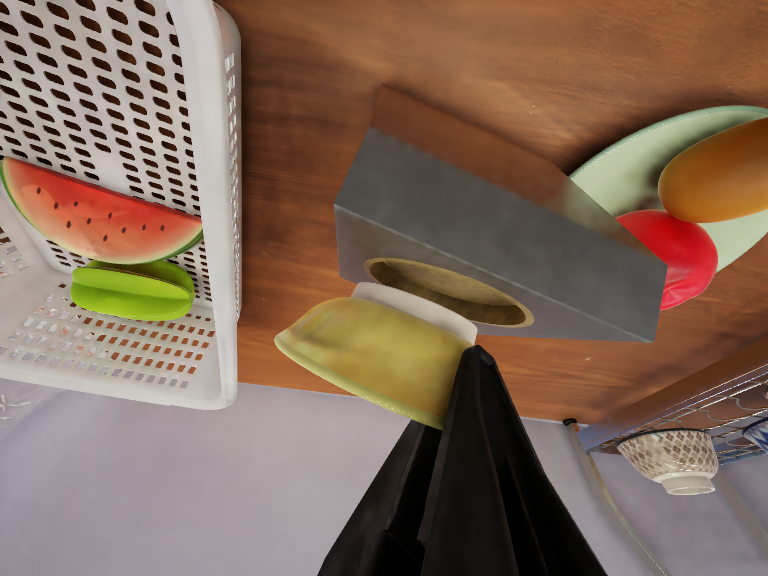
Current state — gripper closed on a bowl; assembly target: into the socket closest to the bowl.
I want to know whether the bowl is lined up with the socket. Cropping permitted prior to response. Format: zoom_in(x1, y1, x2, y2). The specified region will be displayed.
zoom_in(200, 70, 620, 490)
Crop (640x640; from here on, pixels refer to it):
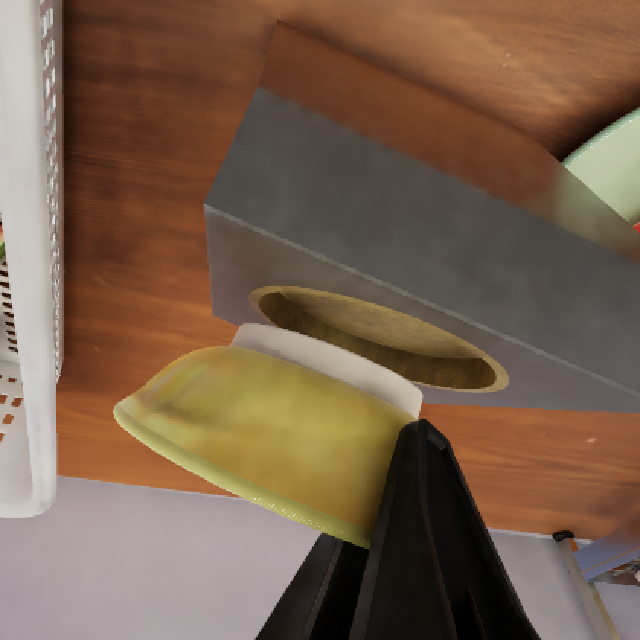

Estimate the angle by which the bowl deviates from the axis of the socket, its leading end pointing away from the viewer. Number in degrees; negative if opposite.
-1

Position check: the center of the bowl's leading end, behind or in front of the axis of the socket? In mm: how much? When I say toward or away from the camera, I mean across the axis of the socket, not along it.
Can't tell exactly from this view: probably between 9 mm in front and 2 mm behind. A closer look or another angle would help.

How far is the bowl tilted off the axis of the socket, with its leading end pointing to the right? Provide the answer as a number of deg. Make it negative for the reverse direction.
1
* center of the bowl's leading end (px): (327, 362)
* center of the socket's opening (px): (367, 345)
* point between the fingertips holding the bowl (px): (430, 461)
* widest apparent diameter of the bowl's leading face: 196 px
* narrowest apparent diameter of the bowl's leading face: 31 px
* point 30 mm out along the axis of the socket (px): (340, 421)
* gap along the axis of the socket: 12 mm
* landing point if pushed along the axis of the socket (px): (339, 331)
